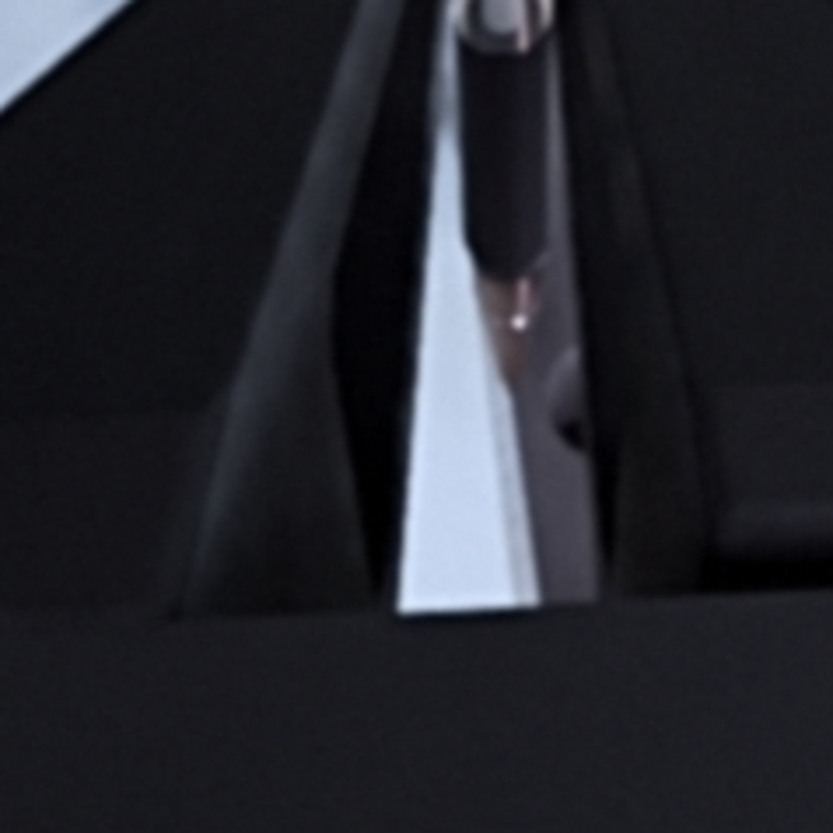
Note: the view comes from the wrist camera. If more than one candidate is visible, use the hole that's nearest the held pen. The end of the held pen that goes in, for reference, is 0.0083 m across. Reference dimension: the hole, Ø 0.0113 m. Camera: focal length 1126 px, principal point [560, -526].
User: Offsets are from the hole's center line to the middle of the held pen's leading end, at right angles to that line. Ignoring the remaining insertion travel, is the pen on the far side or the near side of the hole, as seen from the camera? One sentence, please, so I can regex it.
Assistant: It is on the near side.

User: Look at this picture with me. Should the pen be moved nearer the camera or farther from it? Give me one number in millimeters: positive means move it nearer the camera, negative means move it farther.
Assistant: -0.8 mm

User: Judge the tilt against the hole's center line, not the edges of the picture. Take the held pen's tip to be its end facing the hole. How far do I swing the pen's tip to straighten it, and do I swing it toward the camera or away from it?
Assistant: 13°, away from the camera

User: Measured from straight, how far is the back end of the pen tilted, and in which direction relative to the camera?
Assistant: 13°, away from the camera

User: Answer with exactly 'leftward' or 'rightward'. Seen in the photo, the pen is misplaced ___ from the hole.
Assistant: leftward

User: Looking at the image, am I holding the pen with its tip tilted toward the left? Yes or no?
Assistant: No

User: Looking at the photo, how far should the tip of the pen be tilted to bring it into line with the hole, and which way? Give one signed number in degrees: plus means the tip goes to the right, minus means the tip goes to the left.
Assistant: -3°

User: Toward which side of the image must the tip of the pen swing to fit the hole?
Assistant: Left
